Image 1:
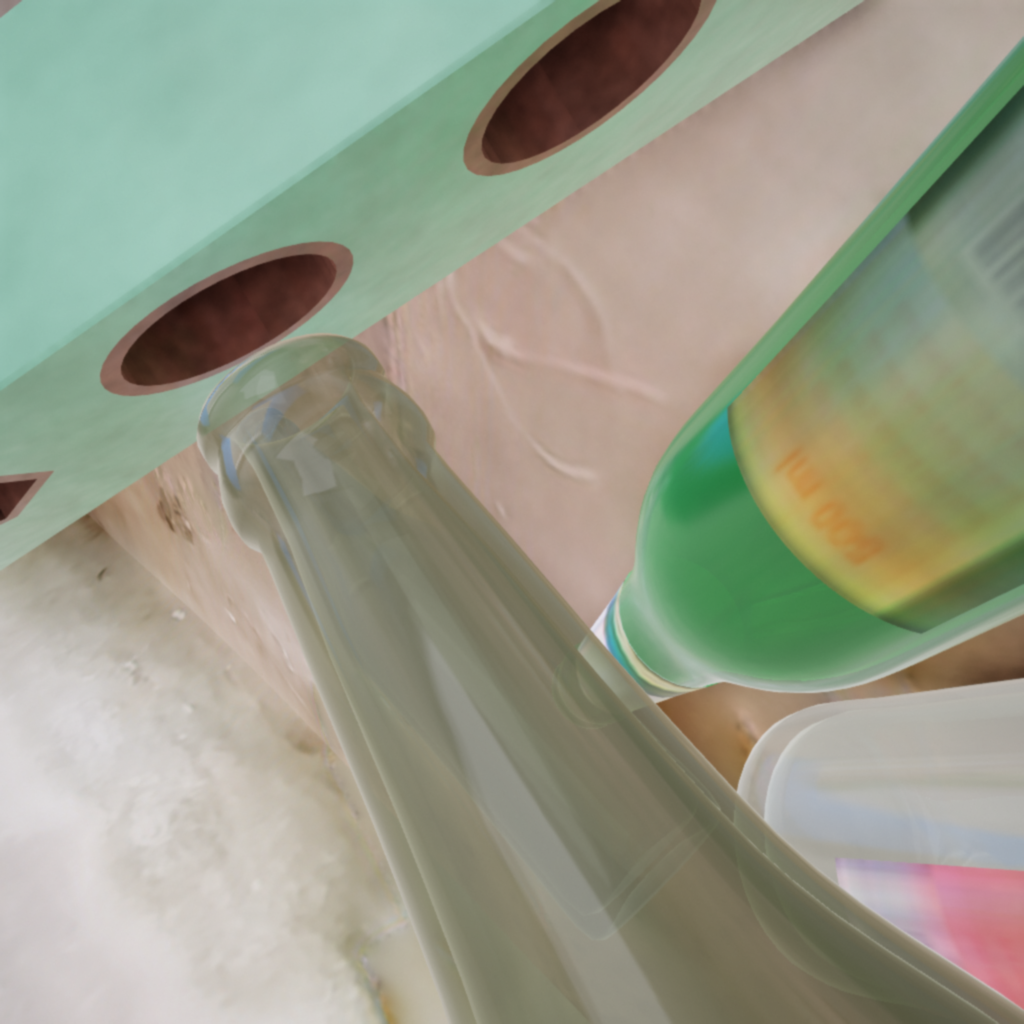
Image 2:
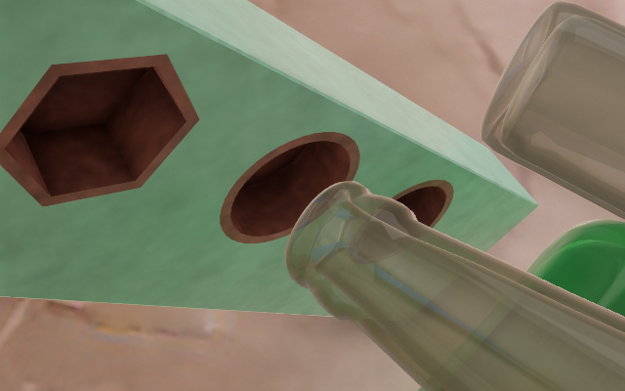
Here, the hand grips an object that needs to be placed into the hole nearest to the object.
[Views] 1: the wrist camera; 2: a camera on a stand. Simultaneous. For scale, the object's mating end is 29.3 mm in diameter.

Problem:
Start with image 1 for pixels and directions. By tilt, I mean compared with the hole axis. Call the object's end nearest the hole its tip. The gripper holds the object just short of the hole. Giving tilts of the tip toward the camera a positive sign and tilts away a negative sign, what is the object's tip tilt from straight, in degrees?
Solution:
-19.6°
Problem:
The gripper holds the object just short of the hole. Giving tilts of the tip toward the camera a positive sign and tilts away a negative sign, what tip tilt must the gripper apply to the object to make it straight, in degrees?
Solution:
+19.6°
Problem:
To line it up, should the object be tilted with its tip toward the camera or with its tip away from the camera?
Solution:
Tilt it 19.6° with its tip toward the camera.
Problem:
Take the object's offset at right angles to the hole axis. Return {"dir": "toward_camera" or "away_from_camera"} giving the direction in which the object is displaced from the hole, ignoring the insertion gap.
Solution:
{"dir": "toward_camera"}
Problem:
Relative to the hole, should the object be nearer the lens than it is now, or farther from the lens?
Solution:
Farther
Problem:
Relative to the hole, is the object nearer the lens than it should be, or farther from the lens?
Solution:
Nearer
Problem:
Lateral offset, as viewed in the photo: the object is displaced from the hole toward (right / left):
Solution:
Right
